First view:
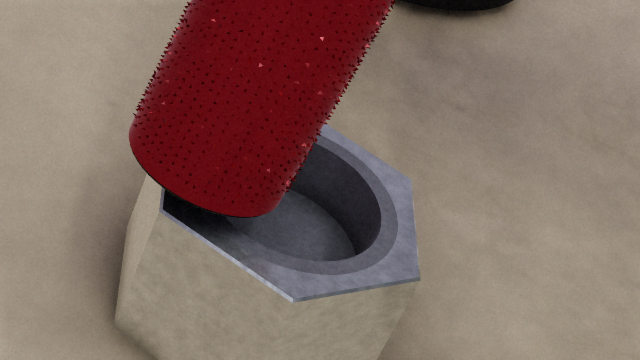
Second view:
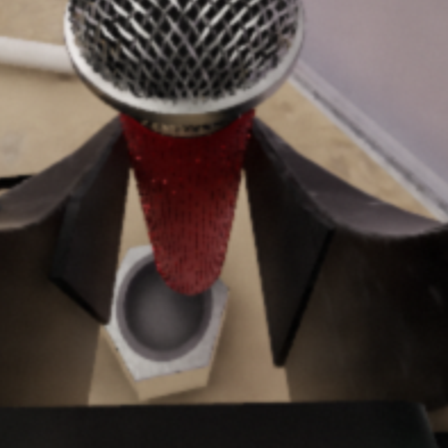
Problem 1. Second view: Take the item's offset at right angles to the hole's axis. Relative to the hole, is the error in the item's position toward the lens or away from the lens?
Away from the lens
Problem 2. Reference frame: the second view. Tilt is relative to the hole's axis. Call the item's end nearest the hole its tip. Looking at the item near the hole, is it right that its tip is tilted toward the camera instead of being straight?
No
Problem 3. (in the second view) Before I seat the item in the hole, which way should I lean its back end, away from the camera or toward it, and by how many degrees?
Away from the camera, by 9 degrees.
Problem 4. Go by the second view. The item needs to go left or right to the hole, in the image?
Left
